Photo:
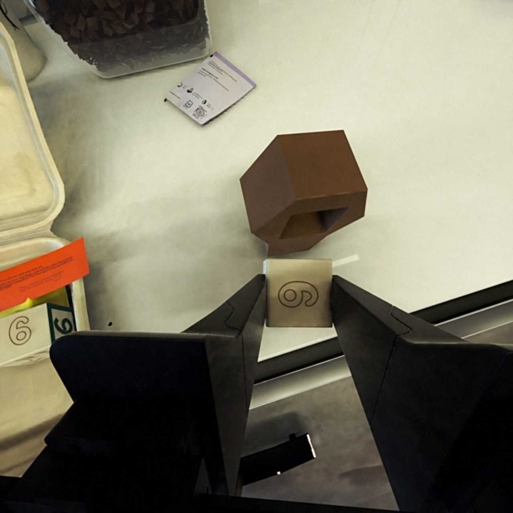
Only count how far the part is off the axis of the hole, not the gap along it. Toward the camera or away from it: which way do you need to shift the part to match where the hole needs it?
Away

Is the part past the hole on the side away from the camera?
No

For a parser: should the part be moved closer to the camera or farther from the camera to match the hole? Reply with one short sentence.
It should be moved farther from the camera.

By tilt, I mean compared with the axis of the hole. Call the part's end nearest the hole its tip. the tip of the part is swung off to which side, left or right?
right

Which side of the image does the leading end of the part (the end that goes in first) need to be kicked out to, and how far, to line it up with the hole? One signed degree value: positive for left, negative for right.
15°

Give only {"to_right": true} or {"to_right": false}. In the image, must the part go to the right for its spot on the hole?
{"to_right": true}

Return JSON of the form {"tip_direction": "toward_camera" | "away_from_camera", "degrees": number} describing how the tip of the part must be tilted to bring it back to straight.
{"tip_direction": "away_from_camera", "degrees": 9}

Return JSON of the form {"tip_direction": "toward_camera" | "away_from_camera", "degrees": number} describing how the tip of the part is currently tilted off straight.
{"tip_direction": "toward_camera", "degrees": 9}
